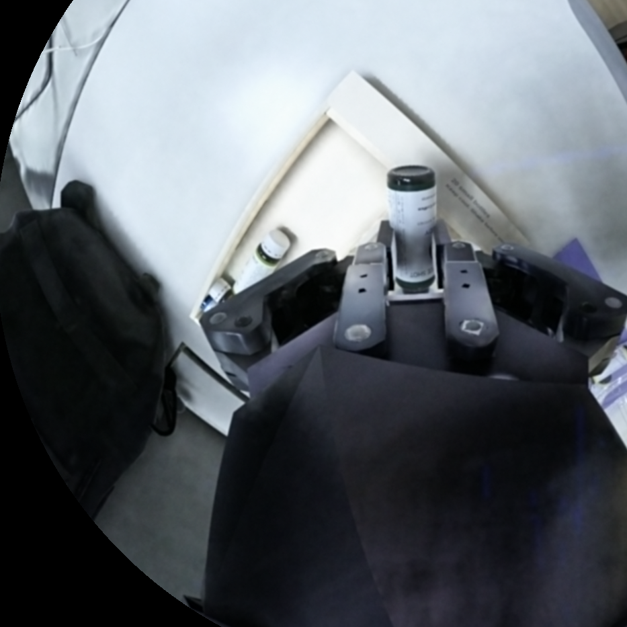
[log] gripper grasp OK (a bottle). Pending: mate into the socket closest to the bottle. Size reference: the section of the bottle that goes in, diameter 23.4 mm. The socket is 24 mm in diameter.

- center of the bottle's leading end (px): (415, 289)
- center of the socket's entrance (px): (415, 294)
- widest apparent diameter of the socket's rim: 40 px
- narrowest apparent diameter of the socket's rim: 21 px
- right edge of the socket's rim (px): (435, 293)
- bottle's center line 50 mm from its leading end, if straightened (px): (413, 205)
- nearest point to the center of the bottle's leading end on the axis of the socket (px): (415, 288)
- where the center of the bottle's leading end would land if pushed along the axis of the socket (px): (416, 296)
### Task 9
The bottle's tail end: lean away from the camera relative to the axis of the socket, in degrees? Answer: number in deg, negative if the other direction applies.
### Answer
-7.0
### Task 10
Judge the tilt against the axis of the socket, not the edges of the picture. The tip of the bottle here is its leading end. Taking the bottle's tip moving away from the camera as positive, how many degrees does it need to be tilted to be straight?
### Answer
-7.0°
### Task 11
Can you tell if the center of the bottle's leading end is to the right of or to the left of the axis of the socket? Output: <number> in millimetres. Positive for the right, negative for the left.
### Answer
+0.3
